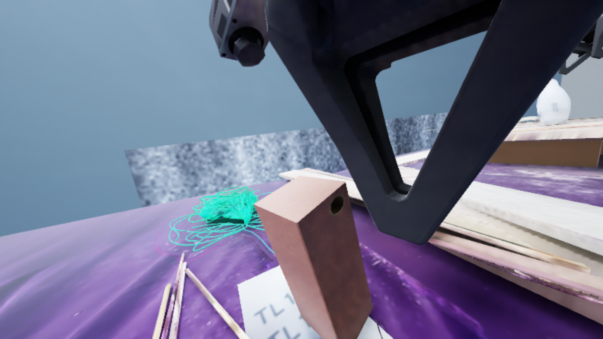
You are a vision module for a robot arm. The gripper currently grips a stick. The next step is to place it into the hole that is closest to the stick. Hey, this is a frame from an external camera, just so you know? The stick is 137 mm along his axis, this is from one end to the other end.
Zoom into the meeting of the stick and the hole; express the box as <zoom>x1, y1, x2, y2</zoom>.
<zoom>320, 119, 540, 339</zoom>
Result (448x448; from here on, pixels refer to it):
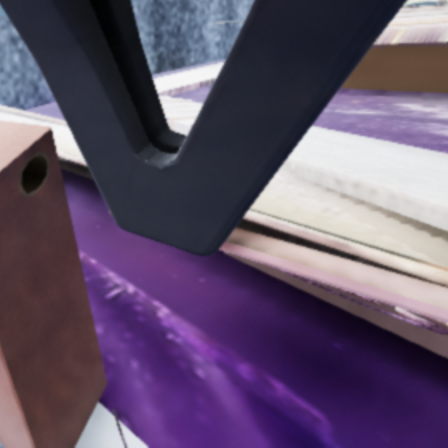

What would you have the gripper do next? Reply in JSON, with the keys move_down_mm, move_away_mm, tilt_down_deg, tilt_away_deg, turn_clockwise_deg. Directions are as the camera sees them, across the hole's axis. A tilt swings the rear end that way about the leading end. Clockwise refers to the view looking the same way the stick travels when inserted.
{"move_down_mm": -1.9, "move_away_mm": -1.1, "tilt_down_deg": -2, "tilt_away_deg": -3, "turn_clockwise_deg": 0}
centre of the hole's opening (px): [34, 173]
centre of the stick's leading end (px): [114, 204]
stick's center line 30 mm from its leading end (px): [350, 275]
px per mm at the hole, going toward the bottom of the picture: 4.5
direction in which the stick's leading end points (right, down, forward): [-0.70, -0.10, 0.71]
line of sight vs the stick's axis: 70.2°
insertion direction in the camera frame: [-0.67, -0.06, 0.74]
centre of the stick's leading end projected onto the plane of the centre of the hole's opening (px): [35, 182]
